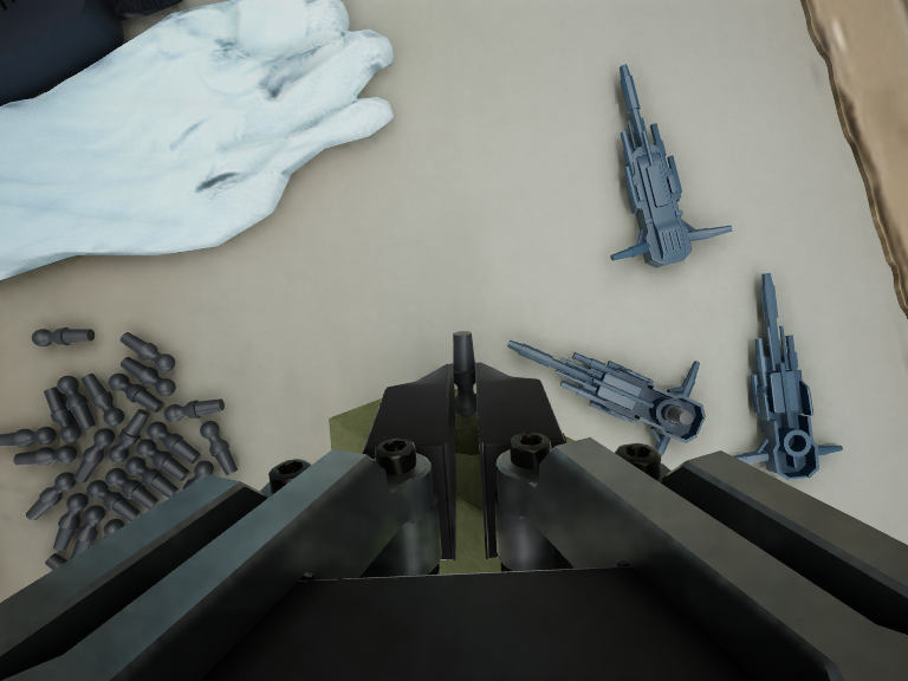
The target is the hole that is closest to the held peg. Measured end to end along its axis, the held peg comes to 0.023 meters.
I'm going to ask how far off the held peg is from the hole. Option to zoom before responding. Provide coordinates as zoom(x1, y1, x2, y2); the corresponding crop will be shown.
zoom(360, 310, 580, 530)
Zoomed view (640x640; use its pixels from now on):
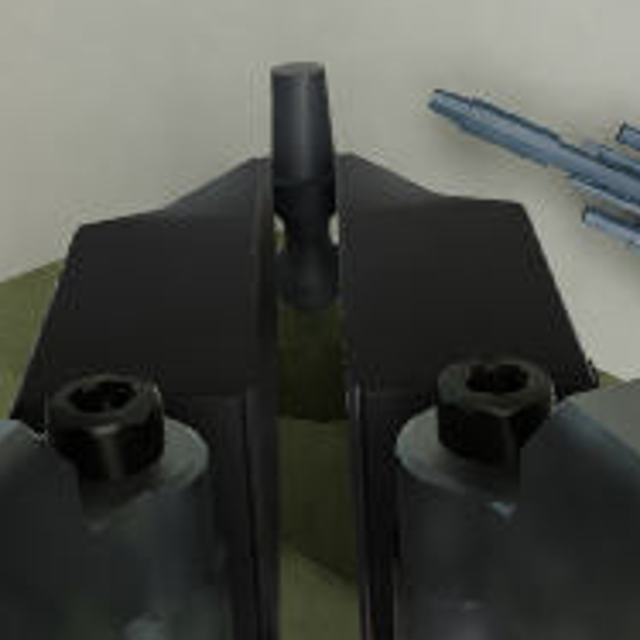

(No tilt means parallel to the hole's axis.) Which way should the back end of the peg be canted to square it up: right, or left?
It should be canted right.

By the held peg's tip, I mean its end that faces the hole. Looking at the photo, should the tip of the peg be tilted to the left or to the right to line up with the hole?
To the left.

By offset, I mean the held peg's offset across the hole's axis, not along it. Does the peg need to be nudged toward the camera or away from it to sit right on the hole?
Toward it

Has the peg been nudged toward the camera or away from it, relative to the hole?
Away from it
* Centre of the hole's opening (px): (321, 381)

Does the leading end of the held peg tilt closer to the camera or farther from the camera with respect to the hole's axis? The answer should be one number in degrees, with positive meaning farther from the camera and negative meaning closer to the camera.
-4
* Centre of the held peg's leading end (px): (312, 310)
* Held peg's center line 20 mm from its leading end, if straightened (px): (314, 105)
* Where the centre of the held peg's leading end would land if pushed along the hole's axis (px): (312, 326)
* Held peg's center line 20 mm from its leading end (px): (300, 101)
